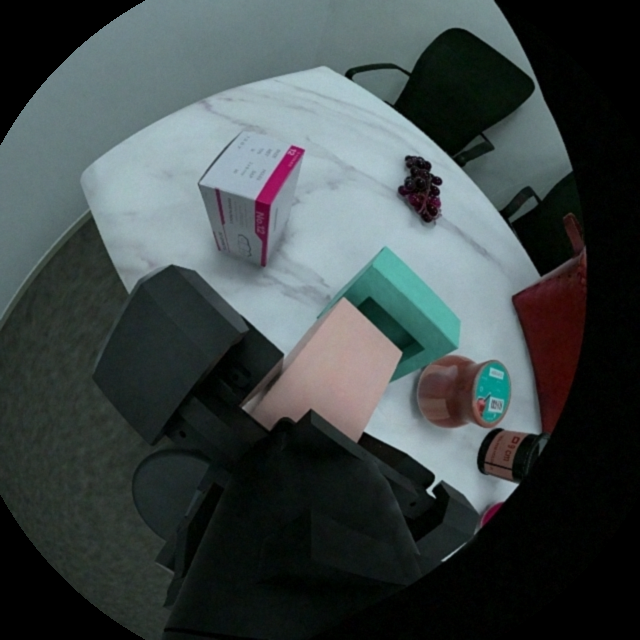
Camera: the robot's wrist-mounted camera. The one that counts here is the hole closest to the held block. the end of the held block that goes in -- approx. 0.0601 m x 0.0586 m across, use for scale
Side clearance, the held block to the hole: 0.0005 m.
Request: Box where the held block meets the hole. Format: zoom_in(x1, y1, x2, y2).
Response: zoom_in(250, 240, 500, 490)
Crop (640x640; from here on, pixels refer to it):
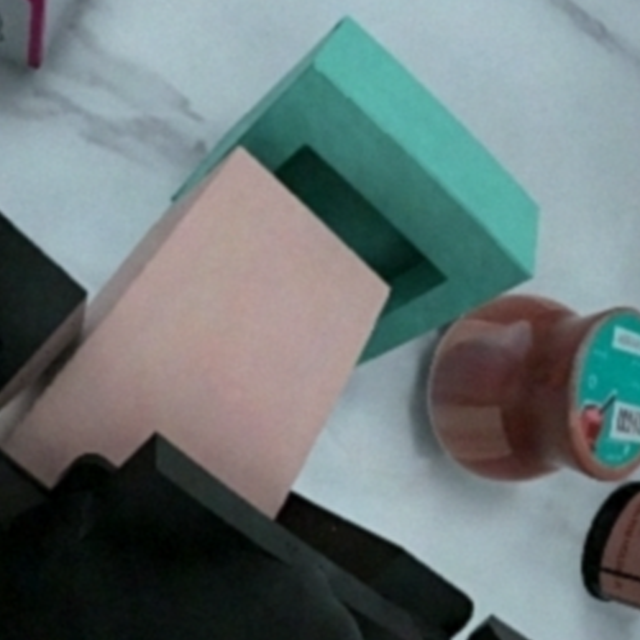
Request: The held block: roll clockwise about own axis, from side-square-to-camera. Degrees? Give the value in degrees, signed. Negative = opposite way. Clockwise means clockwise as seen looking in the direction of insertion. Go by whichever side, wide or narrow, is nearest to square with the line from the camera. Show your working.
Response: Across its leading end, its midline runs from (191, 188) to (331, 315)
Square to the camera, that would run from (182, 201) to (345, 306)
So it's rolled about 16° clockwise
Answer: 16
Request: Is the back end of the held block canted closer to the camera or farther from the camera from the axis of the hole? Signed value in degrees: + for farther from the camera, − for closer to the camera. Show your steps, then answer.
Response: Leading end at (264, 253)
50 mm back along its center line: (179, 381)
If it were straight, that would be at (190, 376)
The difference has a component of 10.6 px farther from the camera
At about 1.87 px/mm, that's 10.6 / 1.87 = 5.7 mm
Its back end leans asin(5.7 / 50) = 7° that way, so its leading end points closer to the camera
Answer: 7
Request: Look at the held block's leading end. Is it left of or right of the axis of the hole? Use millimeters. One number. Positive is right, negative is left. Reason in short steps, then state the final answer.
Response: Leading end at (264, 253), hole at (319, 257)
Gap along the axis ≈ 11.2 mm
Pushed straight in, it lands at (277, 231)
Its miss has a component of 49.7 px left
Scale that way ≈ 3.13 px/mm
Offset = 49.7 / 3.13 = 15.9 mm
Answer: -15.9
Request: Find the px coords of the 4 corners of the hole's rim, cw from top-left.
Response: (201, 237), (305, 142), (451, 279), (327, 346)
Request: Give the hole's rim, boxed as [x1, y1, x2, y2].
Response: [201, 142, 451, 346]
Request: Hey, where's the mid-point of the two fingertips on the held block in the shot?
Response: (155, 412)
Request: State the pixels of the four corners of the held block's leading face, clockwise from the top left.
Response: (152, 223), (240, 143), (394, 289), (280, 336)
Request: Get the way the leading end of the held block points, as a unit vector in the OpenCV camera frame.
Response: [0.52, -0.64, 0.57]
